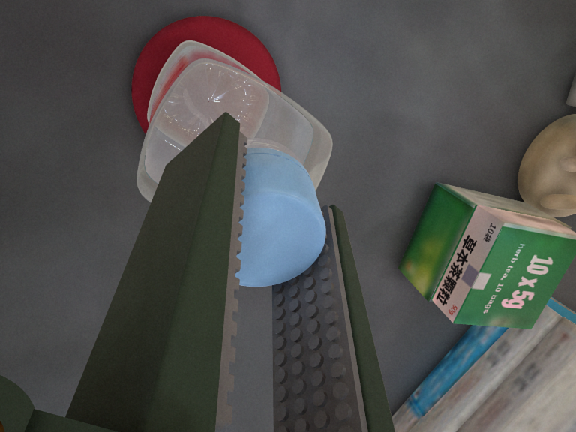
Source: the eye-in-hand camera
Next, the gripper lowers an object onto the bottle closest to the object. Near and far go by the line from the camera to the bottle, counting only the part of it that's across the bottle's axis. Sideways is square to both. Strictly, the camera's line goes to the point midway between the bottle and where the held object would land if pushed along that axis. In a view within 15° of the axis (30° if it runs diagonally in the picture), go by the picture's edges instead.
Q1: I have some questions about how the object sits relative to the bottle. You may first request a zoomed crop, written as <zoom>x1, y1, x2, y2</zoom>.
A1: <zoom>130, 110, 360, 340</zoom>
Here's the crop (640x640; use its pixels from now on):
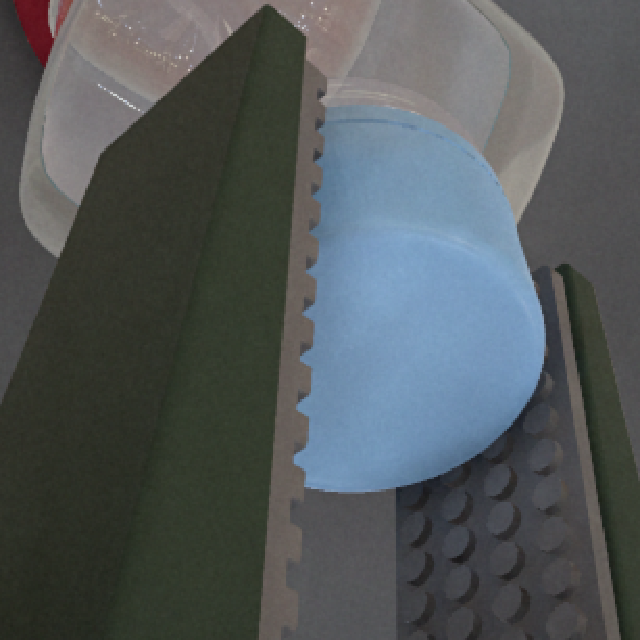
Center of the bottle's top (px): (346, 239)
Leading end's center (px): (352, 245)
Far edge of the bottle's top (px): (406, 364)
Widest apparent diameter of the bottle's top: 324 px
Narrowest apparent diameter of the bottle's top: 293 px
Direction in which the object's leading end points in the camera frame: [-0.15, -0.61, 0.78]
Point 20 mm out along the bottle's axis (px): (387, 325)
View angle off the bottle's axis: 25°
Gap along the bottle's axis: 0.0073 m
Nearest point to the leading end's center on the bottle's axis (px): (359, 267)
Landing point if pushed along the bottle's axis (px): (338, 218)
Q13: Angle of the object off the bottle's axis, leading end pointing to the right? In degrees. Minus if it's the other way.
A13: +10
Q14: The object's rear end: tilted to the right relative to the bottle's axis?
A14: No
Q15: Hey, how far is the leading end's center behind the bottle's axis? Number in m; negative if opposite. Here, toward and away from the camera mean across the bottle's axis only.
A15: -0.0025
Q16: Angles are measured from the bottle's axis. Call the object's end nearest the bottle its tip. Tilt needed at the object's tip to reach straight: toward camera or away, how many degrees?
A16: Away, 9°
